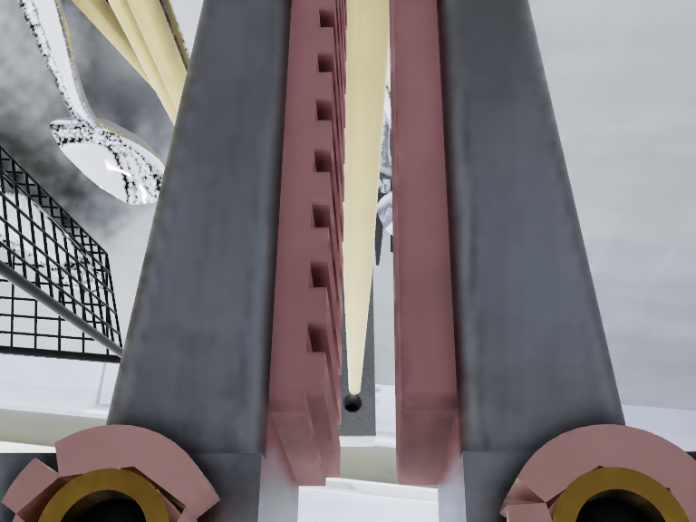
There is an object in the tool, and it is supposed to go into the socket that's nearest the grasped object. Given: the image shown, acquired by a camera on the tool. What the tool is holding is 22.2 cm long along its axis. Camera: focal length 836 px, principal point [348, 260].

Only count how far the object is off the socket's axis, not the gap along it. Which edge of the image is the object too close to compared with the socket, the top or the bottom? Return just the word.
top

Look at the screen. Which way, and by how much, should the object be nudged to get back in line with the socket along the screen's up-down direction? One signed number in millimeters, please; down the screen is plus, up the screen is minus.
+2.4 mm

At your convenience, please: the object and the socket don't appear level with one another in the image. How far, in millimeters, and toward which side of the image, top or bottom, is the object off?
Toward the top, 2.4 mm

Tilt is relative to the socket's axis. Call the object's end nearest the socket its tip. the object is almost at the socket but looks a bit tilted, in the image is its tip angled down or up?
its tip is angled down.

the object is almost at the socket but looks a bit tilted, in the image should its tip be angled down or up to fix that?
its tip should be angled up.
